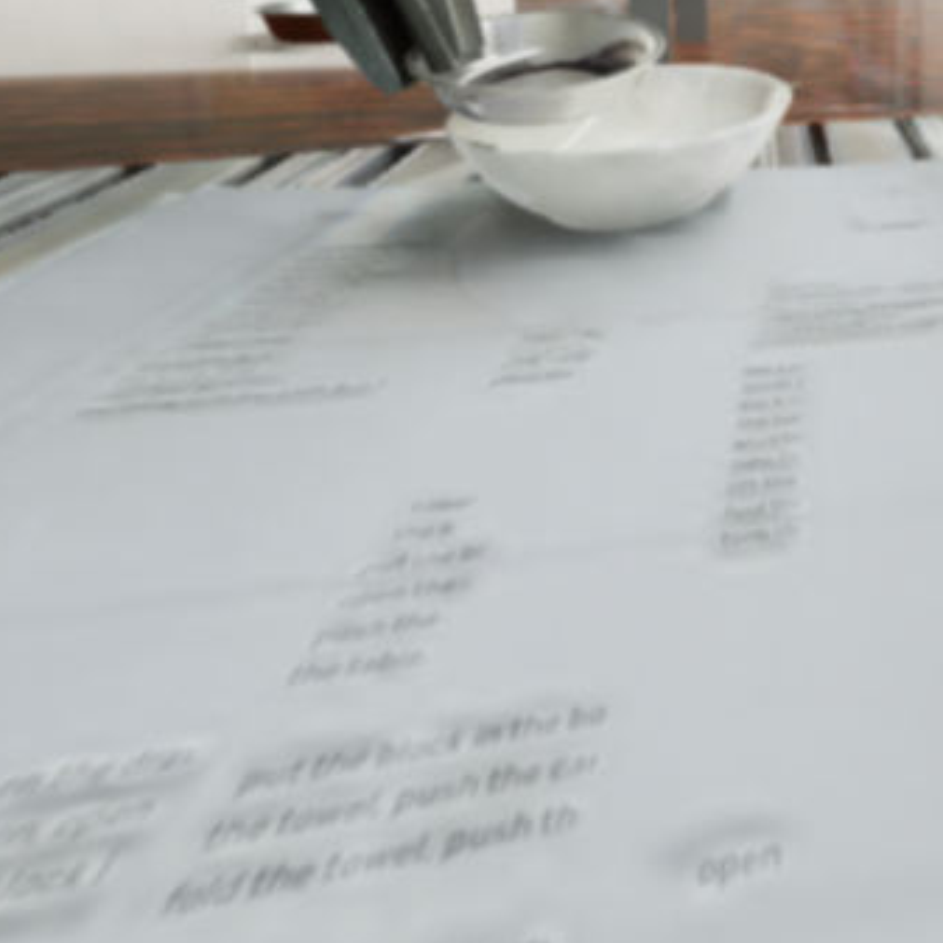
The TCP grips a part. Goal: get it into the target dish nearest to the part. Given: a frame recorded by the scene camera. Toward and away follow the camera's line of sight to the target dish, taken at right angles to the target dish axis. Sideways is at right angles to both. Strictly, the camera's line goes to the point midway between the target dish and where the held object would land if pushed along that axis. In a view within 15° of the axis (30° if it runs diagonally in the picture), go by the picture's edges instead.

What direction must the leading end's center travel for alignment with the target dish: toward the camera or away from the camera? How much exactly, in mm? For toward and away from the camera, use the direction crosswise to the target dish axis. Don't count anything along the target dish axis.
Can't tell exactly from this view: probably between 1.0 mm away and 16.0 mm away. A closer look or another angle would help.
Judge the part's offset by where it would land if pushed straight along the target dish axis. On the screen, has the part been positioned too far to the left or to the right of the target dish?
It has been positioned too far to the left.
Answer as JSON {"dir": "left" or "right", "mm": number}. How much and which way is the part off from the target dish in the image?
{"dir": "left", "mm": 24.2}
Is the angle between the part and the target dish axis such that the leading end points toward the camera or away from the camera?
away
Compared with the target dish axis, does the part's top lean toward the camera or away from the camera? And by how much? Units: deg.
toward, 10°
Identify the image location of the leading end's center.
(546,93)
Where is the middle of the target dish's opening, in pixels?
(633,100)
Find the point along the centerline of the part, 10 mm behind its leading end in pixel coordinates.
(545,62)
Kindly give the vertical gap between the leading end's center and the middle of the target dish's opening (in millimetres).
7.7 mm
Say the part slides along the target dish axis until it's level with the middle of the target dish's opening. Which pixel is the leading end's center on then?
(547,119)
